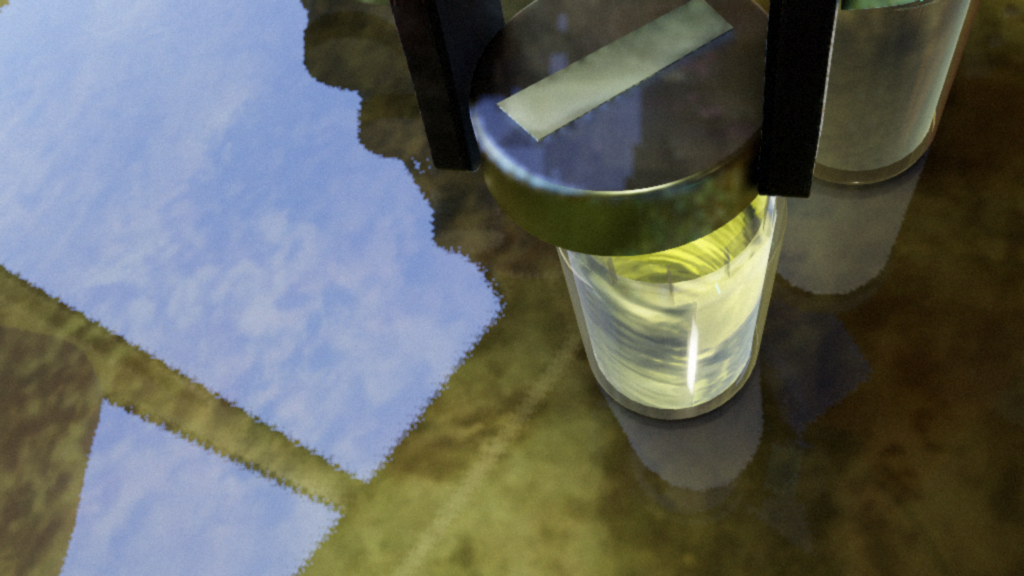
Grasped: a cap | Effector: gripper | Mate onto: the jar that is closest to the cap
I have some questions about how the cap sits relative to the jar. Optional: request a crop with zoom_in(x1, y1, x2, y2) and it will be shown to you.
zoom_in(310, 0, 870, 560)
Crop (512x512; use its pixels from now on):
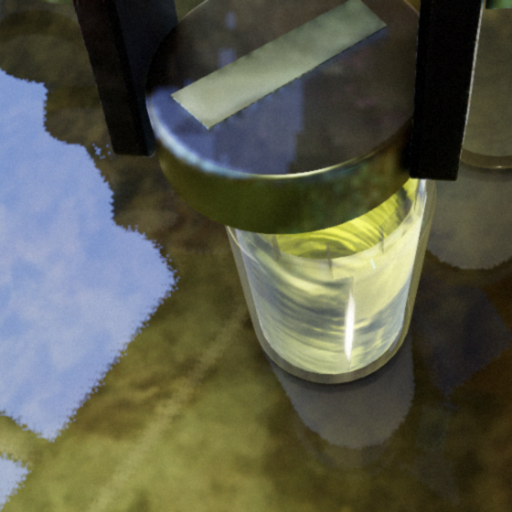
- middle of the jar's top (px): [321, 154]
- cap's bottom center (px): [289, 122]
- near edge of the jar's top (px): [337, 247]
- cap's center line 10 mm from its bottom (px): [284, 79]
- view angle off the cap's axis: 42 degrees
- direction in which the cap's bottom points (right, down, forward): [0.20, 0.53, 0.83]

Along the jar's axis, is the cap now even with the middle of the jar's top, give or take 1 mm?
no
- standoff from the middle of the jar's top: 17 mm
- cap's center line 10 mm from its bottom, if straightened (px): [282, 84]
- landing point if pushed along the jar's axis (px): [299, 175]

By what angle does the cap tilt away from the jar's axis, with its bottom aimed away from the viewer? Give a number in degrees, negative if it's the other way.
-6

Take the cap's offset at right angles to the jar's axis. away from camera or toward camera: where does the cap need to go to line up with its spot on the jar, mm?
away from camera, 4 mm

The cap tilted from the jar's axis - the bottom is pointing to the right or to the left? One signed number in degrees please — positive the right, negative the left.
-2

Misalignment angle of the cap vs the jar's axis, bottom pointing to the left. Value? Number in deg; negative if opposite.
2

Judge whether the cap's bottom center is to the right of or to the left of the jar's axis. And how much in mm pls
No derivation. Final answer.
left, 5 mm
